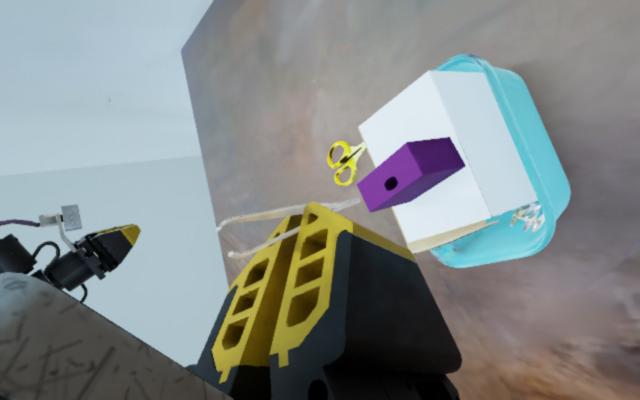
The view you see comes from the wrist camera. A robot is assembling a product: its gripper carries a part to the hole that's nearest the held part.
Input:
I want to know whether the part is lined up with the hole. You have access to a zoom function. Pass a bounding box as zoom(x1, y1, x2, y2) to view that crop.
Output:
zoom(310, 120, 450, 260)
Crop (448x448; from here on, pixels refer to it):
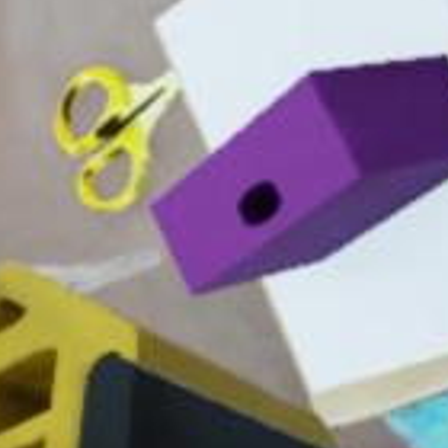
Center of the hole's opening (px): [259, 204]
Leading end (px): [152, 258]
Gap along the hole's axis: 26.2 mm
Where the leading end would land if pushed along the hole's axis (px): [267, 231]
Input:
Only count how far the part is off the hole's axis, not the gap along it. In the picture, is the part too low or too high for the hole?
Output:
It's too low in the picture.
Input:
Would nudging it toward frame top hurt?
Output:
No
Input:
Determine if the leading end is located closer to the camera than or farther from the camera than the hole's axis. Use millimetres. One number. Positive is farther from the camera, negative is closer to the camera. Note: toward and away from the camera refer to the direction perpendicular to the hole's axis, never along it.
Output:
-0.4
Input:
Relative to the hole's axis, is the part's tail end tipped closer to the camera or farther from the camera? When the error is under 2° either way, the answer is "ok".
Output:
Closer
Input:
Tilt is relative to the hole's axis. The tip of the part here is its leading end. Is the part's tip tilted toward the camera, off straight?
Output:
No.
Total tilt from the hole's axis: 20°
